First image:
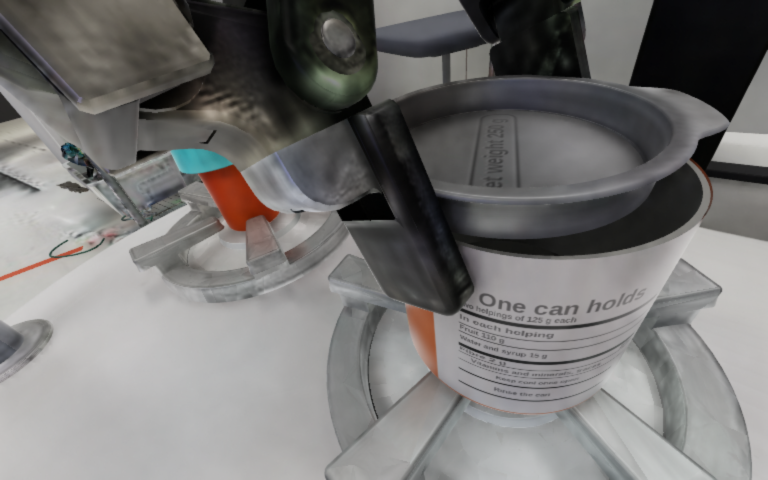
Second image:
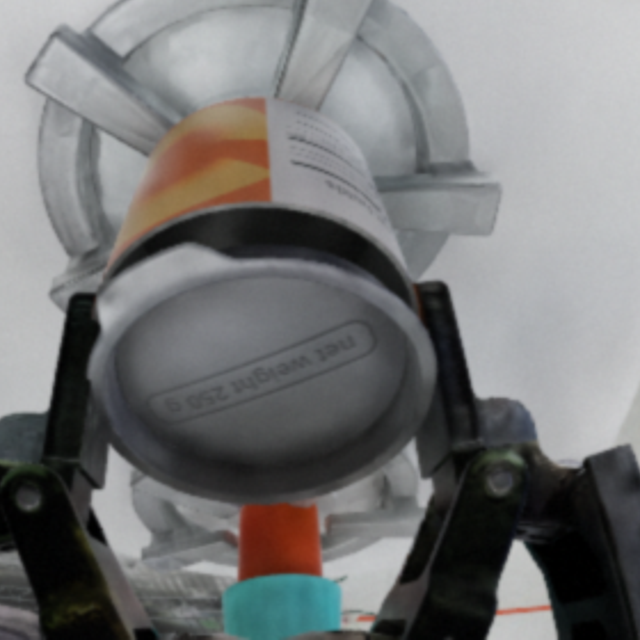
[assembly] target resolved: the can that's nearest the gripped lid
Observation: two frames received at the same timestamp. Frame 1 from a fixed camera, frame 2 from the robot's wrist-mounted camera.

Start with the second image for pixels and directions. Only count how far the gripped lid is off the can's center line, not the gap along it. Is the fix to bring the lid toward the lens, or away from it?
Toward the lens, 6.2 mm.

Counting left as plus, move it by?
1.1 mm

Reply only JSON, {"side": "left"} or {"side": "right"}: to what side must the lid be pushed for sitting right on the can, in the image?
{"side": "left"}

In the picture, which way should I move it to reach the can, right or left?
left

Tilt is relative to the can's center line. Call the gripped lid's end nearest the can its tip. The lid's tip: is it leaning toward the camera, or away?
away

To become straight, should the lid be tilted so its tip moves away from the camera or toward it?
It should be tilted so its tip moves toward the camera.

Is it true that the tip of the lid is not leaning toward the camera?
Yes
